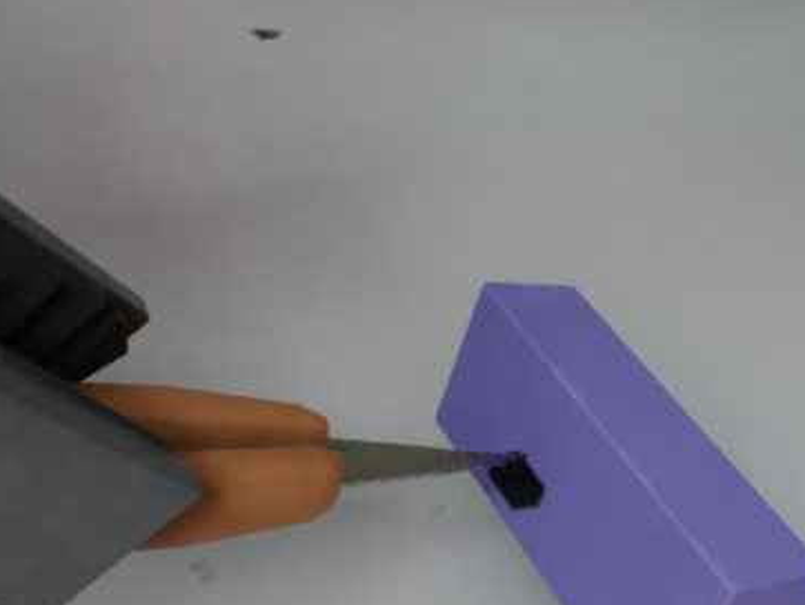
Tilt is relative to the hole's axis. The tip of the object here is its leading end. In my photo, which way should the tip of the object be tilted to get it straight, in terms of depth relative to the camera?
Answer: Away from the camera
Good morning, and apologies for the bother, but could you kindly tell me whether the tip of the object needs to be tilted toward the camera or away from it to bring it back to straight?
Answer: Away
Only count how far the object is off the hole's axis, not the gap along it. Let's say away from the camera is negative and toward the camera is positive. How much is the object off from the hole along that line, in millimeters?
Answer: +5.6 mm
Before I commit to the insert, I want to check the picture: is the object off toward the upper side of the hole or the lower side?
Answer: It's off toward the upper side in the picture.
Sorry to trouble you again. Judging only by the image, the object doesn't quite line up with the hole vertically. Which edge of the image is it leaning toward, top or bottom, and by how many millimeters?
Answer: Top, 2.8 mm
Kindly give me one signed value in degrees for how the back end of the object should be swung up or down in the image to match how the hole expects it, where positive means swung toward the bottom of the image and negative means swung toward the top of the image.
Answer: +3.8°
